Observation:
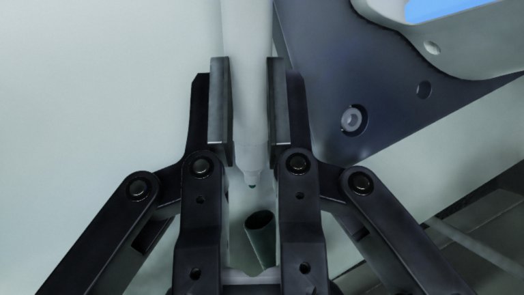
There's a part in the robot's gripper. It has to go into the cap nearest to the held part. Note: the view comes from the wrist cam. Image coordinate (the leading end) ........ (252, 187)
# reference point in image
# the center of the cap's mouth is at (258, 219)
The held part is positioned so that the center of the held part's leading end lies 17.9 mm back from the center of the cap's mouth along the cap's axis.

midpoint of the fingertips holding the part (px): (248, 71)
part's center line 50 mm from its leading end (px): (249, 95)
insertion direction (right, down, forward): [0.33, 0.87, 0.36]
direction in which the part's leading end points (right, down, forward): [0.00, 0.83, 0.56]
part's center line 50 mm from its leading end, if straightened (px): (213, 93)
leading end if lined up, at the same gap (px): (246, 190)
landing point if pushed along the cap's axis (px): (264, 215)
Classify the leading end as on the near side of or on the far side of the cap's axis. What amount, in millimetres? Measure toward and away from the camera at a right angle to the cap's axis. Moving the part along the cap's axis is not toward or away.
far side, 1.4 mm
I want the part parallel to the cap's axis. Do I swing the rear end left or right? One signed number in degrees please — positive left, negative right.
16
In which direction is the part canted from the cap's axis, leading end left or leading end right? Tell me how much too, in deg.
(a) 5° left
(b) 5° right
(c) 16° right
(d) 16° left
d
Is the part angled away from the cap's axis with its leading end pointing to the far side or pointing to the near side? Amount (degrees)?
far side, 16°
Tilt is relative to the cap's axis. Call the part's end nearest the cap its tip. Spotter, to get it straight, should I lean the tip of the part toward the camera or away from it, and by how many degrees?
Toward the camera, 16°
